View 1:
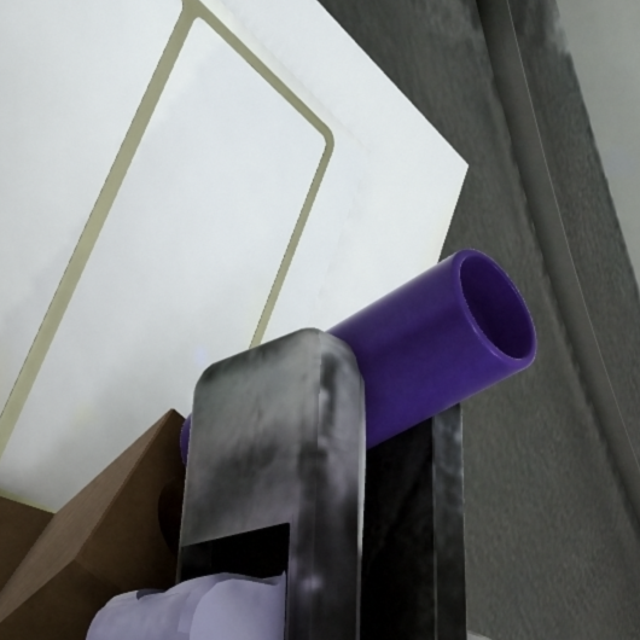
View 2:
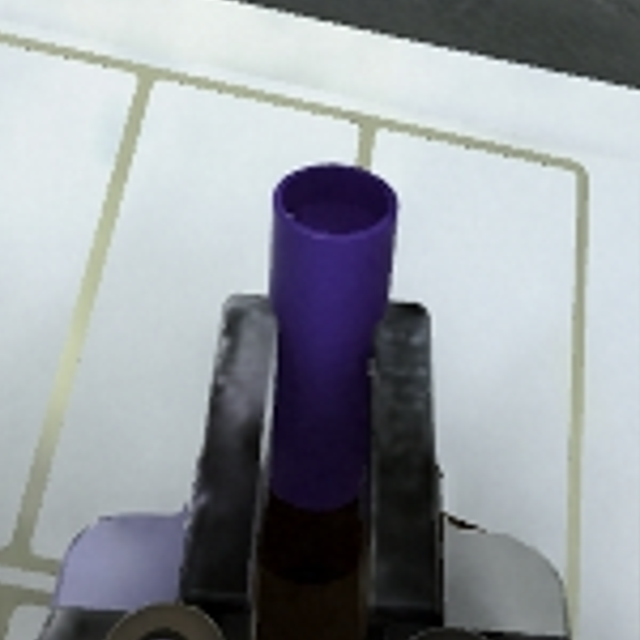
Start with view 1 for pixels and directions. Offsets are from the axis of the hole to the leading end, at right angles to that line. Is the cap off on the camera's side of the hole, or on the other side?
the other side
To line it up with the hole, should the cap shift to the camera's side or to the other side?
the camera's side
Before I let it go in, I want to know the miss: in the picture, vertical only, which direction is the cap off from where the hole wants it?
Up
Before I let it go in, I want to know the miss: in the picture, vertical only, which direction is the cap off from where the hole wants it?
Up
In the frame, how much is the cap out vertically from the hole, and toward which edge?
6 mm, toward the top edge
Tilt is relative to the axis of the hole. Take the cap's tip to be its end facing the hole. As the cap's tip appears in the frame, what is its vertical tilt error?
Tip tilted up
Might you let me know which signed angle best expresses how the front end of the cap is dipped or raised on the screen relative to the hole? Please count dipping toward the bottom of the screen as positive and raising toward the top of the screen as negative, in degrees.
-8.1°
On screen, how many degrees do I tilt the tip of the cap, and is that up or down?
8.1°, down
